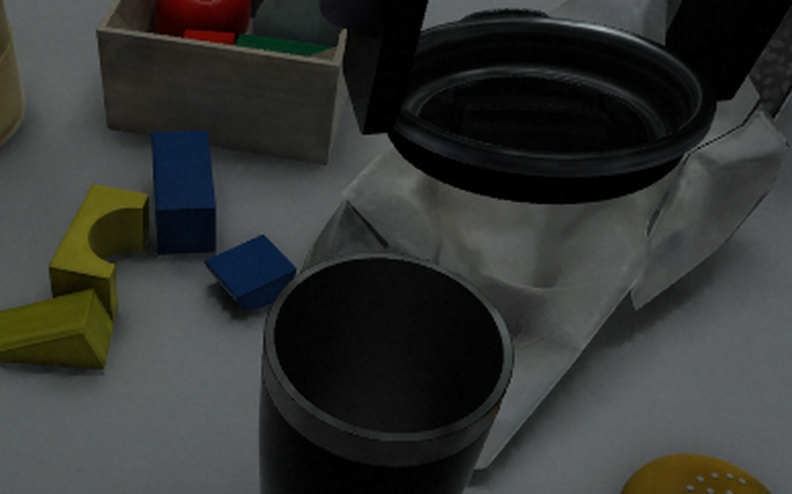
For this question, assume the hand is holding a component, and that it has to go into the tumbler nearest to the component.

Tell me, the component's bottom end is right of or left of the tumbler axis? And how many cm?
right, 2.00 cm
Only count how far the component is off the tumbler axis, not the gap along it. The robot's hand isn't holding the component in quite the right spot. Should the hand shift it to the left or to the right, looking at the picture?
It should shift it to the left.
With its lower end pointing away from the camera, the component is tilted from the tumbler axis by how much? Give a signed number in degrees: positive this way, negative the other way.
-10
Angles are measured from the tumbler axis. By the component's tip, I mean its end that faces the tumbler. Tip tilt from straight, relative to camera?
10° toward the camera.
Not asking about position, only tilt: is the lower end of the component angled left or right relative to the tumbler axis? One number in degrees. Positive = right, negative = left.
6
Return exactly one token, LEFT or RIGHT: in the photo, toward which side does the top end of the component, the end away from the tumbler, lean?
LEFT
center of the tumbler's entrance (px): [388, 339]
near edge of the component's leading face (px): [512, 203]
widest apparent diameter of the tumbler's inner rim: 231 px
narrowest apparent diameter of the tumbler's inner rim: 172 px
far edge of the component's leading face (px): [543, 71]
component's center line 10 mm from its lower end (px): [537, 87]
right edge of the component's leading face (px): [684, 148]
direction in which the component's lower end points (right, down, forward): [0.04, 0.74, 0.67]
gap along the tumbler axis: 7.46 cm
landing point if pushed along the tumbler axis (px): [460, 346]
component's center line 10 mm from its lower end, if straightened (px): [541, 92]
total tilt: 11°
